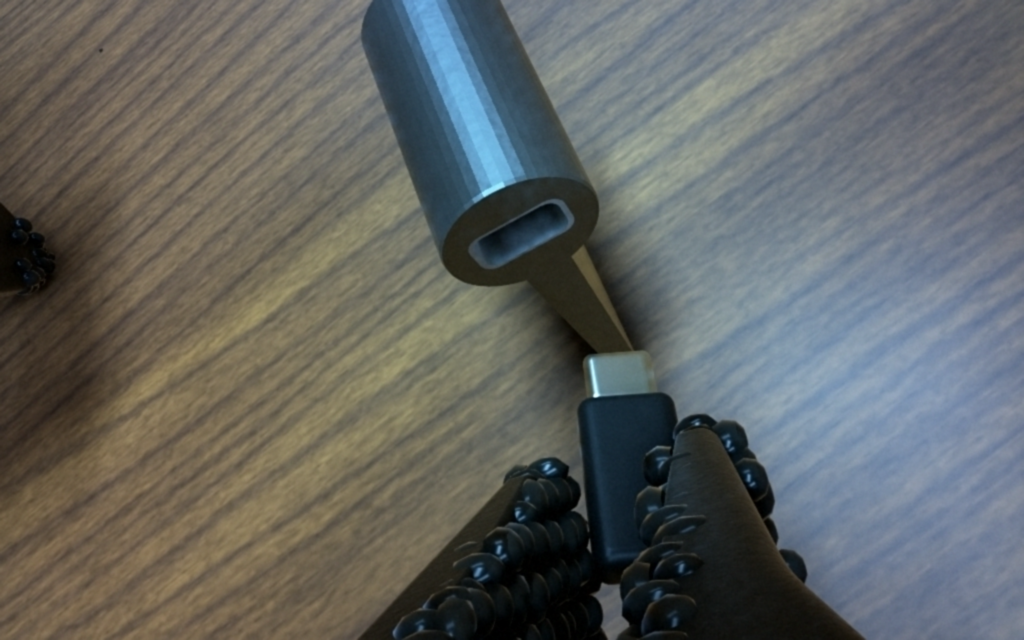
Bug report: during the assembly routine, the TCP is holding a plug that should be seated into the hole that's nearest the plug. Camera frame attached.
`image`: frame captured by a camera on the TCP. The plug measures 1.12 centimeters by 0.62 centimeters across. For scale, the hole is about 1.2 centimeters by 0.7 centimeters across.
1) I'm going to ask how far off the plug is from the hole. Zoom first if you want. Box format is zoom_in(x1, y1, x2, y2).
zoom_in(360, 140, 780, 560)
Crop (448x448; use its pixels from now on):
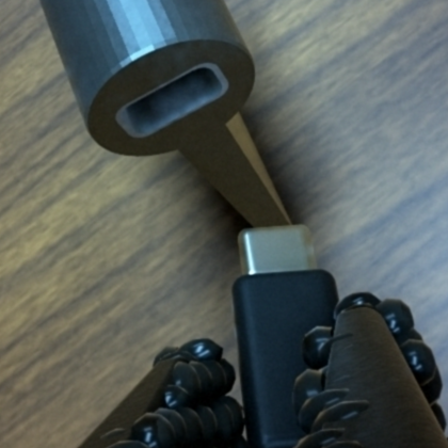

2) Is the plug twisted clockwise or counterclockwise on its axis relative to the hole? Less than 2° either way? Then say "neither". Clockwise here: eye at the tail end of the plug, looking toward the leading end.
clockwise

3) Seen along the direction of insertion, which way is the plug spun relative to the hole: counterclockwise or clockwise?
It's spun clockwise.

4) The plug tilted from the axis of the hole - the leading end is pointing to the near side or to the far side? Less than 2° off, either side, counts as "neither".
far side

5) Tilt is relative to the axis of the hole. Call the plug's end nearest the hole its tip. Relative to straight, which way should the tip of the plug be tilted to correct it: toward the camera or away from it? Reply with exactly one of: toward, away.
toward

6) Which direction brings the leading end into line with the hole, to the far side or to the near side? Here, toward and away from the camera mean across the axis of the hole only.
near side

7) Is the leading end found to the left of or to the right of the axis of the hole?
right

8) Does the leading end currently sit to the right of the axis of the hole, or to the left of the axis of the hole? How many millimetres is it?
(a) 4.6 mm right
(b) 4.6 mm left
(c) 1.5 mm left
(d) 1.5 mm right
a

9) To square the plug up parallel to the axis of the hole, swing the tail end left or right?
right

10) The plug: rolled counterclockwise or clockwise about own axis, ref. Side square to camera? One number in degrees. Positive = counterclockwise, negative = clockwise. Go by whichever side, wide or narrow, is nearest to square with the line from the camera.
-6.7
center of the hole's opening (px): [172, 101]
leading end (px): [272, 229]
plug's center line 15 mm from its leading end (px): [290, 339]
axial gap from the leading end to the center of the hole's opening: 17.8 mm
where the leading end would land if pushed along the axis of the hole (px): [218, 110]
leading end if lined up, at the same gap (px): [225, 224]
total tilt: 18.9°
